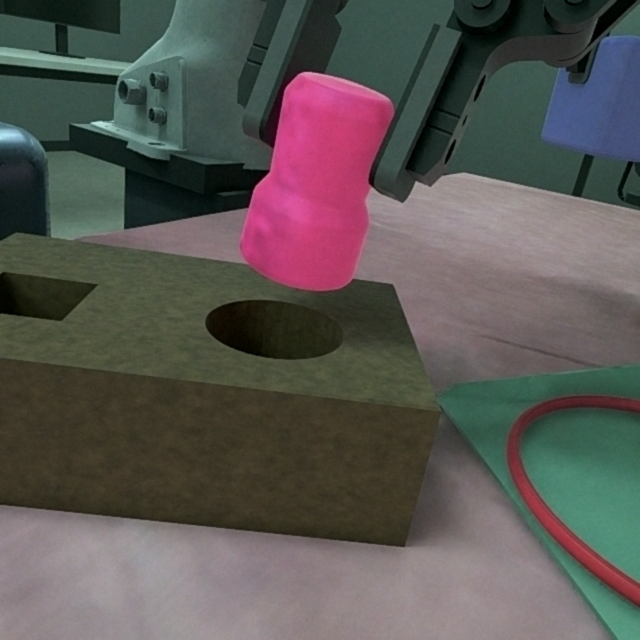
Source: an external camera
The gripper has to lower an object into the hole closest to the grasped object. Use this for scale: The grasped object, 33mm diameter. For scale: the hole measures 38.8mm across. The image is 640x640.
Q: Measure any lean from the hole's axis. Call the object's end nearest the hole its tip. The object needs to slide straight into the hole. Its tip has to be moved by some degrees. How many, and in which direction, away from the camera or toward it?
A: 6 degrees, toward the camera.
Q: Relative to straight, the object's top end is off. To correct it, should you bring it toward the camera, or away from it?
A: away
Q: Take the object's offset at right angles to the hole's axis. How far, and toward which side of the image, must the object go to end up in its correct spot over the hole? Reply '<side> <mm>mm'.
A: left 3.3mm
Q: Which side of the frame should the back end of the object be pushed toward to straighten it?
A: Left
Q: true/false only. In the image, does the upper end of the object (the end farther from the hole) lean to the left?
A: false
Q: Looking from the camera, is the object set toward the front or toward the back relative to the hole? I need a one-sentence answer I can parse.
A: It is set toward the back.
